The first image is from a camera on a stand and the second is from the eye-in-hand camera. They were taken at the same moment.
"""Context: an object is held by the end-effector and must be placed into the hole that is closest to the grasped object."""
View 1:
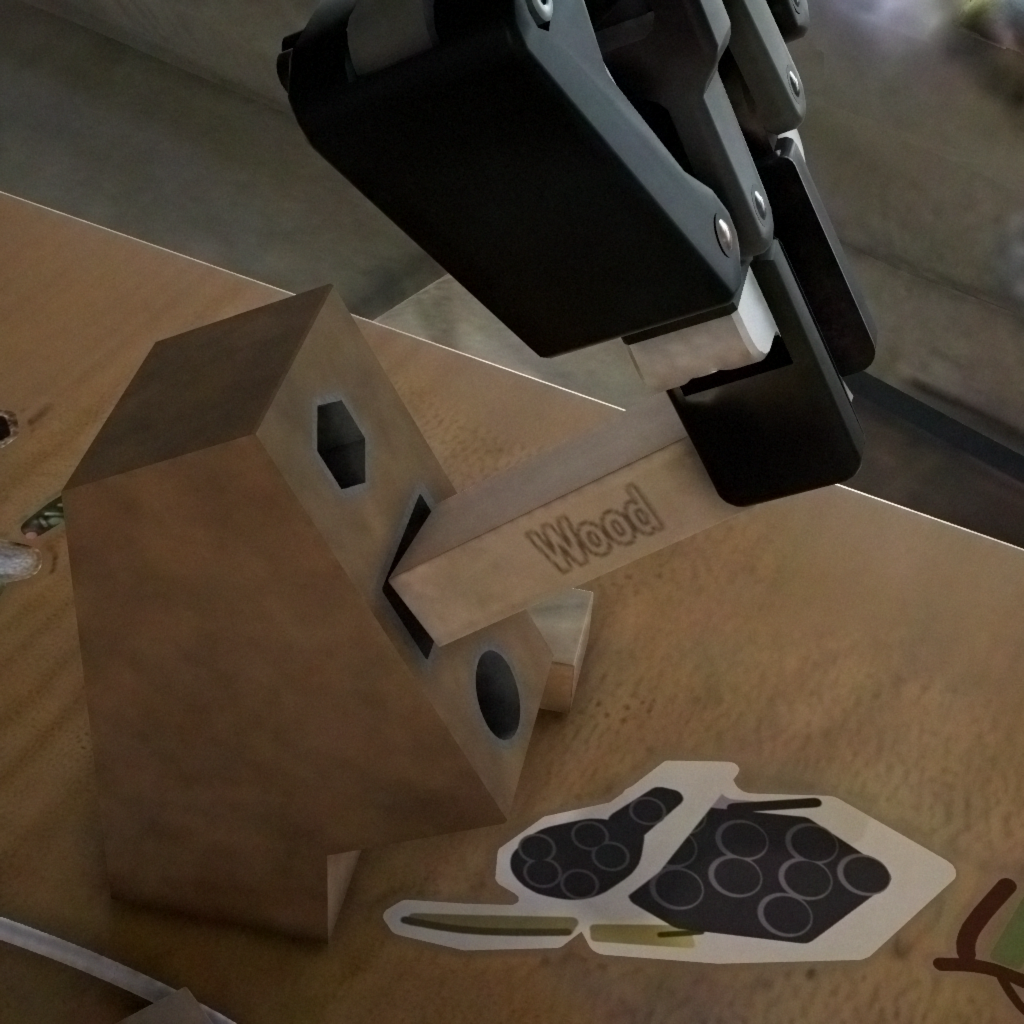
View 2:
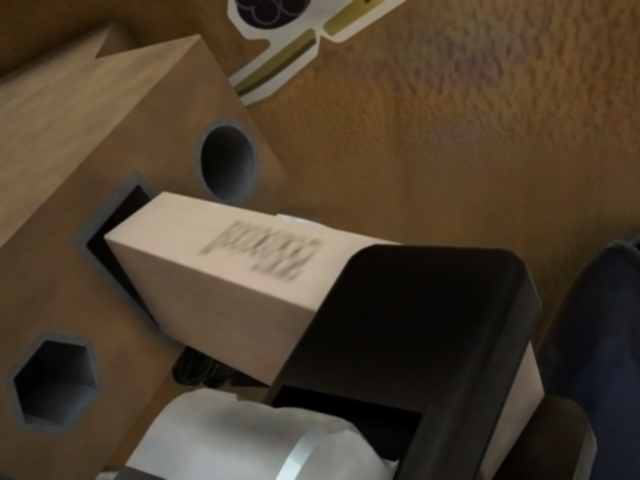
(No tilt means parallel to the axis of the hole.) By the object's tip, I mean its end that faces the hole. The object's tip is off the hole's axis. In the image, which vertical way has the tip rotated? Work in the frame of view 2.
Up
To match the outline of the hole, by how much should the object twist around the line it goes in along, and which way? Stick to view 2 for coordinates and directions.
Anticlockwise, 8°.
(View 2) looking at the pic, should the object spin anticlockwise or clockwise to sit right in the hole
anticlockwise
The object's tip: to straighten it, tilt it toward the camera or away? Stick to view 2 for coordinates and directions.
Toward, by 7°.
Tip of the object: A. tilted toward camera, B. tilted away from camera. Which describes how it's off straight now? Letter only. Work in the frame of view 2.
B
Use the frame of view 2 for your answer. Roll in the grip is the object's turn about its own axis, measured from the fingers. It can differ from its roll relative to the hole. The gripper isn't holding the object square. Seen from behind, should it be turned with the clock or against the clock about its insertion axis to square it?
It should be turned against the clock.
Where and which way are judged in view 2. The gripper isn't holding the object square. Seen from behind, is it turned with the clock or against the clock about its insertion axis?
It's turned with the clock.
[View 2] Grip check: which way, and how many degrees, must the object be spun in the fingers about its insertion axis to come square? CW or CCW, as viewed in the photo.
CCW 7°
